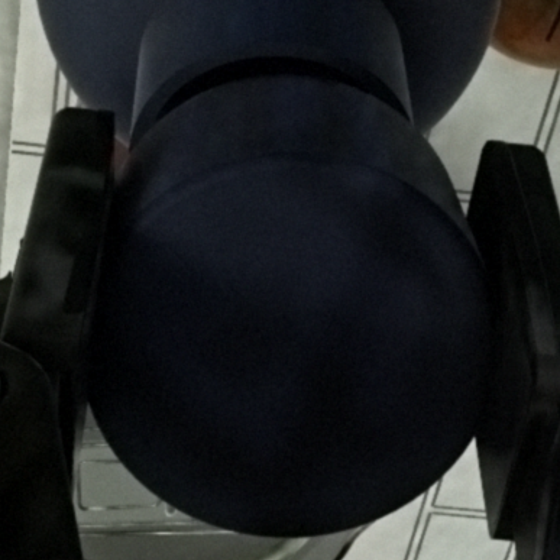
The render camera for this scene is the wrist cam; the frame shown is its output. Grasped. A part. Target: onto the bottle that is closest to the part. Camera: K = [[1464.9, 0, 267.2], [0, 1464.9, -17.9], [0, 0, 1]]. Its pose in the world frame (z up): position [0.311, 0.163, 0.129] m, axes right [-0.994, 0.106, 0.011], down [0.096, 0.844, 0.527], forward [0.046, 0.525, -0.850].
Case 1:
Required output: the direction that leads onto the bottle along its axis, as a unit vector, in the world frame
[0.00, 0.00, -1.00]
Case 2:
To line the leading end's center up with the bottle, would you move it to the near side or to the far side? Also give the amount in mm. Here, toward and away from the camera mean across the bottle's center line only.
0 mm
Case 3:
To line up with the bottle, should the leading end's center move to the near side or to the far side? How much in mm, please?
0 mm
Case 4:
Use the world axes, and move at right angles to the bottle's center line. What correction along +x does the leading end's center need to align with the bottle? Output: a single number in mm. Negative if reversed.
1
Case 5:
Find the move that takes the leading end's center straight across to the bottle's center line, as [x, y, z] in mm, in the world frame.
[0.8, -0.5, 0.0]
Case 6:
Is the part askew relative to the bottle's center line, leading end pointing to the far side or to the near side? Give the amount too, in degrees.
18° to the far side
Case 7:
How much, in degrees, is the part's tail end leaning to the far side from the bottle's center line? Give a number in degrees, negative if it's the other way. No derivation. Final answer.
-18
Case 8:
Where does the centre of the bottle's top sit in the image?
(272,162)
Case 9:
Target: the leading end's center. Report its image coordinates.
(282,243)
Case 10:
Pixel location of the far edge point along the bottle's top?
(275,270)
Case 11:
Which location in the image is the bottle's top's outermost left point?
(127,165)
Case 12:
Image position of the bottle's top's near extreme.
(269,41)
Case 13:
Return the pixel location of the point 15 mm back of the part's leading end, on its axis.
(286,300)
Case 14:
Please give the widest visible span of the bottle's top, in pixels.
289
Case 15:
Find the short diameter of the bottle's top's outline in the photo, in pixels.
226
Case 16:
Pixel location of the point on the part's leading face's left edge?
(101,249)
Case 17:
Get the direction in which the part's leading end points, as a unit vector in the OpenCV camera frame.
[-0.02, -0.24, 0.97]
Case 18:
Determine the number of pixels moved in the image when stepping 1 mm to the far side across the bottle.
6.2
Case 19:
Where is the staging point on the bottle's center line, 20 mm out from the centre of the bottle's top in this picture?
(275,272)
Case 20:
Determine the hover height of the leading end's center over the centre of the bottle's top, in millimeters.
15
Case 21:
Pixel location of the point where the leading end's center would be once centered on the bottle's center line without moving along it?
(274,240)
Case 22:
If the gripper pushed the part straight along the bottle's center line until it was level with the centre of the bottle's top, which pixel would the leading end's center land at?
(279,164)
